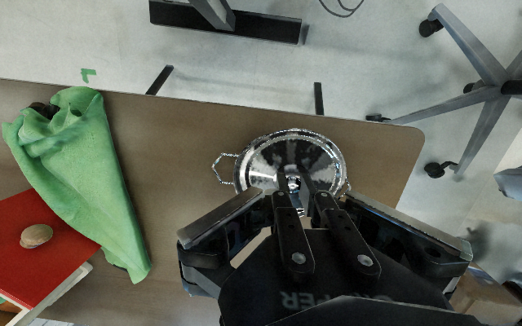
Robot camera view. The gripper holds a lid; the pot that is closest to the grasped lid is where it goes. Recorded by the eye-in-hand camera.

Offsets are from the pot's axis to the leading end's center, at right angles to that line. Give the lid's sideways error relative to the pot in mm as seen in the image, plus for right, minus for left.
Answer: +10 mm
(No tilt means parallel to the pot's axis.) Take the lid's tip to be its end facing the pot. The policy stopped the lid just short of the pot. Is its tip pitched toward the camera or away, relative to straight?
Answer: Its tip is pitched toward the camera.
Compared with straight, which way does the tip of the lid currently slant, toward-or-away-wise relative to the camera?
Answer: Toward the camera
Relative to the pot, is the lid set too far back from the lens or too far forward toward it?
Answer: Too far forward toward the lens, 7 mm.
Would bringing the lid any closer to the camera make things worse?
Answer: Yes
